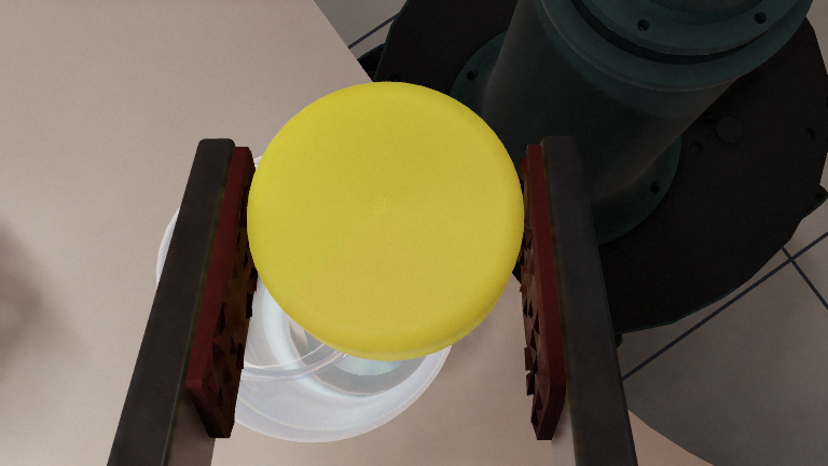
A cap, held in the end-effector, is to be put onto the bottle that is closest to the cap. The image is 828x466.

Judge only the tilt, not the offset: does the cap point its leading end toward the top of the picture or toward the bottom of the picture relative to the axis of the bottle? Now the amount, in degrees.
Down, 5 deg
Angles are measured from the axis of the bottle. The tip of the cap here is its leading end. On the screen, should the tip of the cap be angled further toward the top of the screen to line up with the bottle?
Yes
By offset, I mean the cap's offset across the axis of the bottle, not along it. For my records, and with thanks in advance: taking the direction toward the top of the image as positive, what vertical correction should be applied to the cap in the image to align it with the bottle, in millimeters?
-5 mm
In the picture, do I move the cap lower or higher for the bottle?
Move it lower in the picture.
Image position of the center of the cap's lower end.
(389, 234)
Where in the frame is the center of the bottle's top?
(264, 270)
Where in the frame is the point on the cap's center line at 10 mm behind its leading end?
(386, 220)
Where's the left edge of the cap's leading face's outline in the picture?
(264, 234)
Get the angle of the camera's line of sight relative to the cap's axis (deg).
12 deg
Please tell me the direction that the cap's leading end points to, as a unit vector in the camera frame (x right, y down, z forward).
[0.02, 0.21, 0.98]
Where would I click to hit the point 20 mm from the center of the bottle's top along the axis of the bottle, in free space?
(236, 258)
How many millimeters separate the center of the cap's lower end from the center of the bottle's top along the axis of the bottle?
Can't tell exactly from nearly end-on: probably 1 to 16 mm. A side view would help.
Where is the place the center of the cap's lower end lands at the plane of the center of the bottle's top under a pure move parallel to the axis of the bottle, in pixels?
(392, 240)
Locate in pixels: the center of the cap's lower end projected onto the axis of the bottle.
(254, 266)
